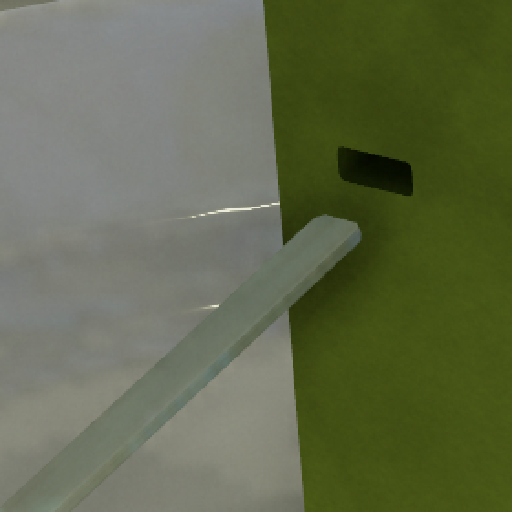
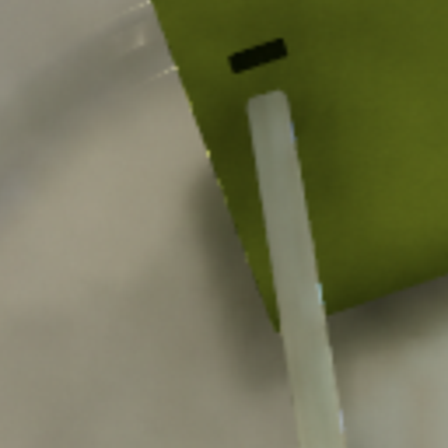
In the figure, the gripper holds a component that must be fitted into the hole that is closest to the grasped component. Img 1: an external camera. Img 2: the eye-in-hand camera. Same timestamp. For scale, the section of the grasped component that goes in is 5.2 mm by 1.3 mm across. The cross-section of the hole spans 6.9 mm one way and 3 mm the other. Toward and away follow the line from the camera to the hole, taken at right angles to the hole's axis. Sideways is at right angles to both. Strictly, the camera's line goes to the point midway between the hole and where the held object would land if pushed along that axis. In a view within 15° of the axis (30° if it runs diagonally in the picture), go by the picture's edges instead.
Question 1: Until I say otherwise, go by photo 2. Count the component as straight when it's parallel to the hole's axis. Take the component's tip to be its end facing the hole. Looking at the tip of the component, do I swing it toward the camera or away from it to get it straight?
Away
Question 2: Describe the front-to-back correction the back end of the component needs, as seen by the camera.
Leaning toward the camera
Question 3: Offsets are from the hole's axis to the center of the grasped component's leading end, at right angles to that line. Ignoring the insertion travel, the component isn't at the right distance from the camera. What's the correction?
Bring it closer to the camera.
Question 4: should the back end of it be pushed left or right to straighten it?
right
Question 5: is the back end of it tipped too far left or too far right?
left
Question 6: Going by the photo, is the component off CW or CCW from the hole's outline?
It's off 6° CCW.
